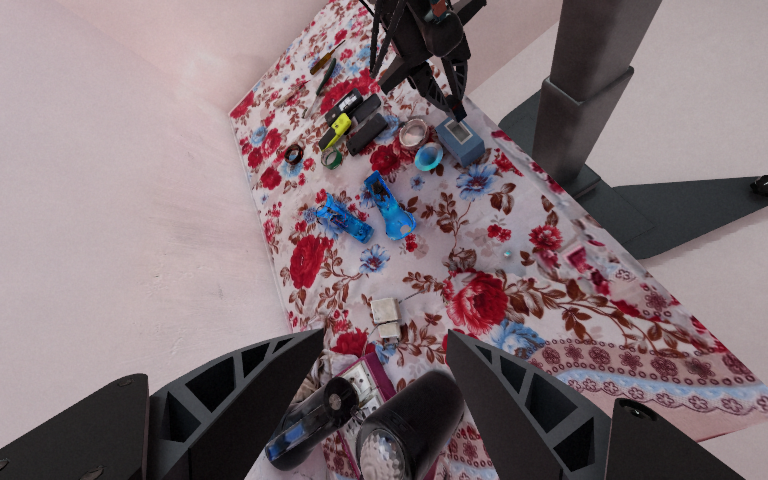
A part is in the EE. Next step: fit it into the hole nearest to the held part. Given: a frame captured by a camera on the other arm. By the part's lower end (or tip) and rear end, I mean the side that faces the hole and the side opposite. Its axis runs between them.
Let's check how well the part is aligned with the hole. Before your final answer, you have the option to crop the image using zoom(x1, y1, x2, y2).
zoom(390, 70, 490, 170)
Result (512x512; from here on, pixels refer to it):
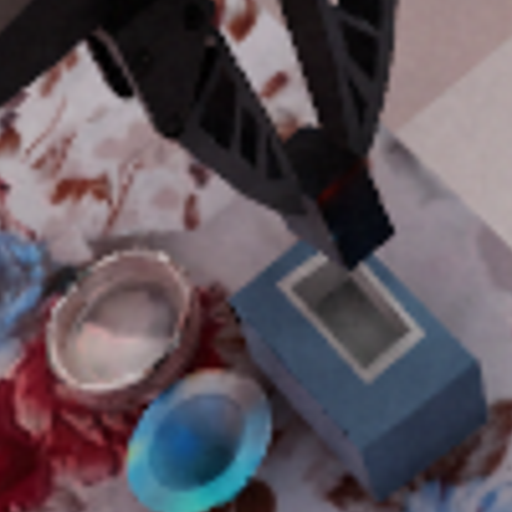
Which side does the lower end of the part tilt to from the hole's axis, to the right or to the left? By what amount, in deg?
7 degrees right
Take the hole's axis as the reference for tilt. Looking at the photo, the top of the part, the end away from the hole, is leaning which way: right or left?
left
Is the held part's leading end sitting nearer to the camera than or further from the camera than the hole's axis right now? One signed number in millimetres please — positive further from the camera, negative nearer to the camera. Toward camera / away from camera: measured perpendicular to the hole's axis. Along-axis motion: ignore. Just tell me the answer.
-3.1
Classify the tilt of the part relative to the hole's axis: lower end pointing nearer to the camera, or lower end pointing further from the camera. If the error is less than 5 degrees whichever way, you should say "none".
nearer
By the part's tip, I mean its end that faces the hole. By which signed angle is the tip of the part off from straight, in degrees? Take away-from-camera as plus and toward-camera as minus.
-21°
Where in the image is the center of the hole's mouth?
(352, 306)
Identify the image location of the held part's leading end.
(343, 231)
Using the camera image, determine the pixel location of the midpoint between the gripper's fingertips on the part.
(317, 186)
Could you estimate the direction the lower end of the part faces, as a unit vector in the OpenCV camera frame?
[0.57, 0.49, 0.66]
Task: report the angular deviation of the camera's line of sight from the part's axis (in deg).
60
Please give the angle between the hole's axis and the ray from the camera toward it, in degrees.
37
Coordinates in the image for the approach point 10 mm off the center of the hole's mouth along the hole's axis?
(346, 288)
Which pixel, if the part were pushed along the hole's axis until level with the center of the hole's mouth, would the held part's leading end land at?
(365, 309)
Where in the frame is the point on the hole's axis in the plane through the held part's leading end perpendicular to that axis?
(328, 229)
